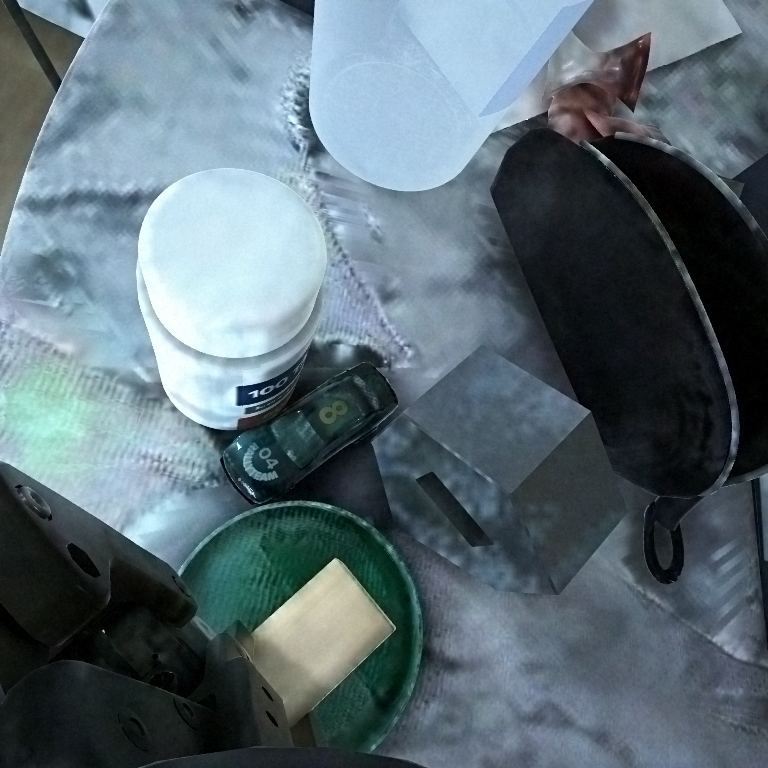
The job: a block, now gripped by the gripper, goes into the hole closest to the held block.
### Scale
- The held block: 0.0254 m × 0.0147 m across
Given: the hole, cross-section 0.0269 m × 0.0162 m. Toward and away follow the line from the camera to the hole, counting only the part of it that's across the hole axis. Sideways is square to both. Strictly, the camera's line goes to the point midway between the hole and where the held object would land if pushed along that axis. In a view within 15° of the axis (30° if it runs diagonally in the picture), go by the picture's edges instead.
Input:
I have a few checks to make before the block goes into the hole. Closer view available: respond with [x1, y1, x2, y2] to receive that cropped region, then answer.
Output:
[230, 430, 550, 750]
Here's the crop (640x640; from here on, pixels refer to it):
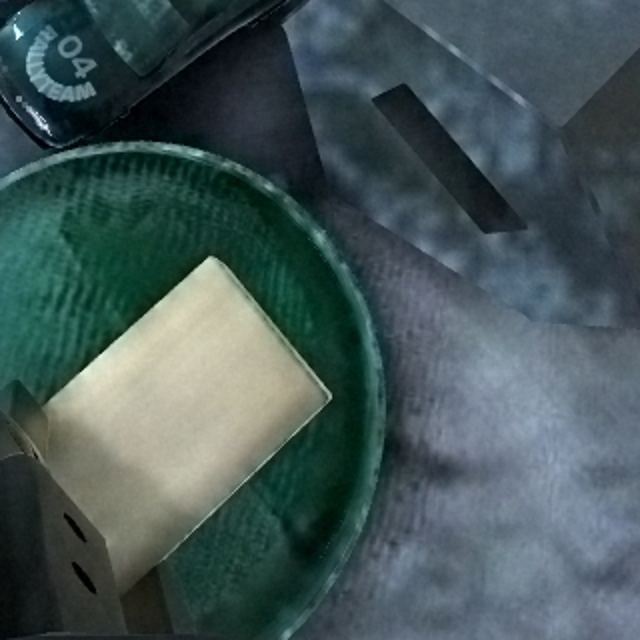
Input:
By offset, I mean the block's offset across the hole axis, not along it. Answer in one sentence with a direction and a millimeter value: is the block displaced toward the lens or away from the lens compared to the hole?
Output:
It is displaced 10.5 mm away from the lens.
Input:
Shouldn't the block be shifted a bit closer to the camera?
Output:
Yes
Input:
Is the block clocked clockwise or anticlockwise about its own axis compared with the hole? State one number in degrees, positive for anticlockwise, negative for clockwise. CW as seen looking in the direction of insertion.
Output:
15
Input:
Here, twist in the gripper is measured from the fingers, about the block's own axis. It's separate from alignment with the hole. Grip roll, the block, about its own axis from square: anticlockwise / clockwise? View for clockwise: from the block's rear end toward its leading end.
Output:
anticlockwise
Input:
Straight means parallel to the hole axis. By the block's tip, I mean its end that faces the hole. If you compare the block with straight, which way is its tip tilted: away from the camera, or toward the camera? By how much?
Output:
Toward the camera, 11 degrees
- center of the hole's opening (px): (446,161)
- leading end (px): (273,326)
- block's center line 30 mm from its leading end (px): (111,477)
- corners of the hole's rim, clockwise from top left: (370,99), (405,82), (530,229), (484,234)
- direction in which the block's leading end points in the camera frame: [0.75, -0.63, 0.20]
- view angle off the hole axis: 70°
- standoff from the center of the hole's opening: 32.9 mm
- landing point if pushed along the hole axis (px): (427,174)
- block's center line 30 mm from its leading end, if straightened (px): (112,485)
